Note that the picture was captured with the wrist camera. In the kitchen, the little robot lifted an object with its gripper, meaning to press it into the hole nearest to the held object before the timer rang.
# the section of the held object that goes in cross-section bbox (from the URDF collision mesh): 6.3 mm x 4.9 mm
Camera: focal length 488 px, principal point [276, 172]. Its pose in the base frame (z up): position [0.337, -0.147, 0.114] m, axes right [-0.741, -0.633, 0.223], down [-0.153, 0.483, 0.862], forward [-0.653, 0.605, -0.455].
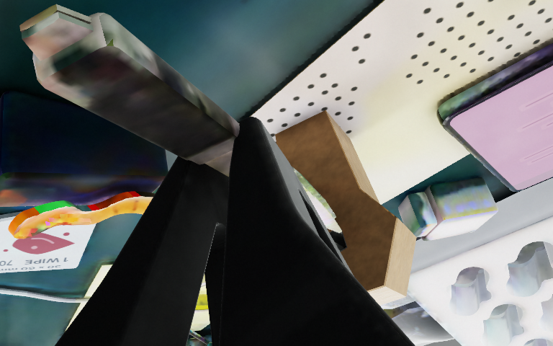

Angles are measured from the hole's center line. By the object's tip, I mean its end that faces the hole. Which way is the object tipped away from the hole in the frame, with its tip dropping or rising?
rising

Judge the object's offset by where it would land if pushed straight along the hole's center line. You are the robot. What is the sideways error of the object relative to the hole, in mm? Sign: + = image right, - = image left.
+4.2 mm

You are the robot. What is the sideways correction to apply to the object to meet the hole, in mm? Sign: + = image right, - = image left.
-4.2 mm

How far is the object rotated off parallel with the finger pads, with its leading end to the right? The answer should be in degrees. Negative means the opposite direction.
0

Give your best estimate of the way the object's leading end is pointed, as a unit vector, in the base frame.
[-0.87, 0.48, -0.16]

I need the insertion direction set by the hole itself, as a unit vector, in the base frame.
[-0.93, 0.38, 0.00]

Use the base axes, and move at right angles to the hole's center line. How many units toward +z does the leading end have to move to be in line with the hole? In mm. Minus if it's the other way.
+2.8

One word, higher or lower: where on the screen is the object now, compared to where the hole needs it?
higher

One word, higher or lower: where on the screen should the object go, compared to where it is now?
lower

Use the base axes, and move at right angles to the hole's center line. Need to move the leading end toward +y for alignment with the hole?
Yes

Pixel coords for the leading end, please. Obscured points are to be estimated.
[337, 224]

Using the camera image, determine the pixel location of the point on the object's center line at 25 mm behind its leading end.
[321, 213]

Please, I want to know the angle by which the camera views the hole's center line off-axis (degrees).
23

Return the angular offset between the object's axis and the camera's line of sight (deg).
13

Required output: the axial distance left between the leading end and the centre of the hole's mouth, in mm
9.1

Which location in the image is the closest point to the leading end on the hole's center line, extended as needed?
[326, 236]

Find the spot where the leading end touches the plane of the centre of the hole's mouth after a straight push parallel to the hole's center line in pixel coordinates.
[345, 229]
